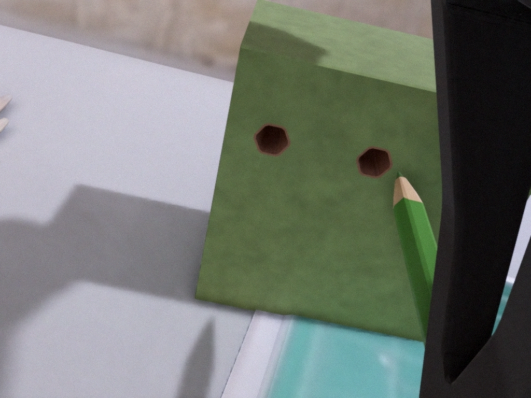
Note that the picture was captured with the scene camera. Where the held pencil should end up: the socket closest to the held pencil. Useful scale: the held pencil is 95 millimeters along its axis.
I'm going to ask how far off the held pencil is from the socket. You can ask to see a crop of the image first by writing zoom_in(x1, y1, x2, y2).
zoom_in(330, 110, 470, 250)
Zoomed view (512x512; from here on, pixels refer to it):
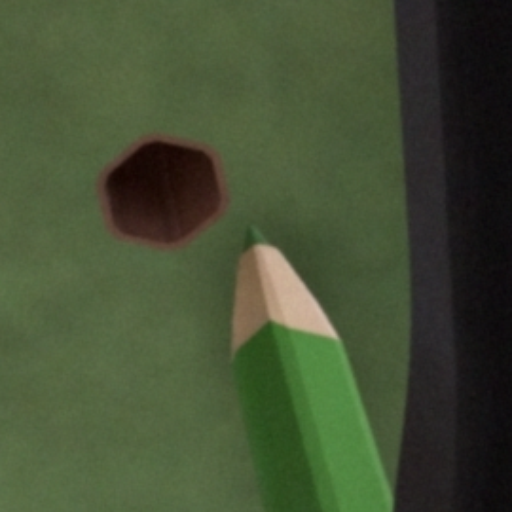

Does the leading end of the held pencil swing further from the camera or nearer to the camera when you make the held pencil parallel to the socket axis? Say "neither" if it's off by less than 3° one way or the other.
neither

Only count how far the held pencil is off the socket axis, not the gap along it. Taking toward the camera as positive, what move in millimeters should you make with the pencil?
3 mm

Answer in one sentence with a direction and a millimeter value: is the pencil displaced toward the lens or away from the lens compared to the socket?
It is displaced 3 mm away from the lens.

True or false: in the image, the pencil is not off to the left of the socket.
True
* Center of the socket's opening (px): (162, 192)
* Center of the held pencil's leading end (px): (250, 227)
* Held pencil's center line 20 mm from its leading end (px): (290, 373)
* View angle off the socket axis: 30°
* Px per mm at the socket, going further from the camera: 11.3
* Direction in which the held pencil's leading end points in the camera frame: [0.08, -0.53, 0.85]
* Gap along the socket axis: 3 mm
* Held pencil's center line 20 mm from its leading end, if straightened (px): (290, 378)
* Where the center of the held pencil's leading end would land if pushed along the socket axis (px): (244, 206)
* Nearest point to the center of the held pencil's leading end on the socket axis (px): (166, 214)
